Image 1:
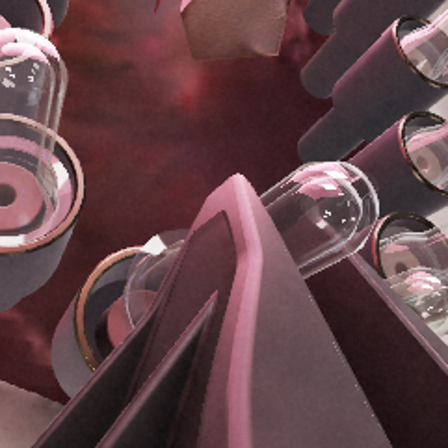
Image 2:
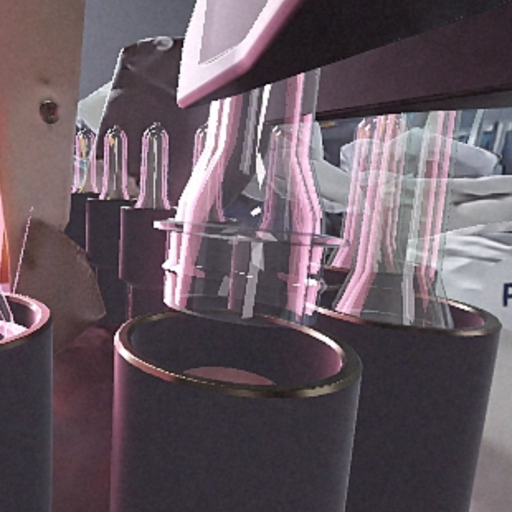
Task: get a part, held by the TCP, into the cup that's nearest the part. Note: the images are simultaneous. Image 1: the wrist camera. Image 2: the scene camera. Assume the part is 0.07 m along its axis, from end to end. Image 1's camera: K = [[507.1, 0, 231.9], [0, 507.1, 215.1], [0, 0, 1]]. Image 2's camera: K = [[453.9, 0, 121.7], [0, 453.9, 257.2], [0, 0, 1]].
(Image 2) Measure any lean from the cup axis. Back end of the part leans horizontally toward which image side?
Right
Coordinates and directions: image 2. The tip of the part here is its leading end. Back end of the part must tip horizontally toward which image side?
Left
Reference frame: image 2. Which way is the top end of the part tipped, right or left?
It's tipped right.
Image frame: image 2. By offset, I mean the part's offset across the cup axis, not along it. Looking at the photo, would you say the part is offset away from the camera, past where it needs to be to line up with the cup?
Yes
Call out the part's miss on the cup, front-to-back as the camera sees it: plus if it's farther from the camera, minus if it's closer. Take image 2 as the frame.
+3 mm
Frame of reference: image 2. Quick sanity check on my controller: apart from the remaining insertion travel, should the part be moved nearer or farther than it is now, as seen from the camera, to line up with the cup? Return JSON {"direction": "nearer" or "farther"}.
{"direction": "nearer"}
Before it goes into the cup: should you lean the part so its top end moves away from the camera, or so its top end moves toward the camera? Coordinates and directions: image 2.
toward
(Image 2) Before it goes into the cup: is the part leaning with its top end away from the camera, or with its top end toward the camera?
away
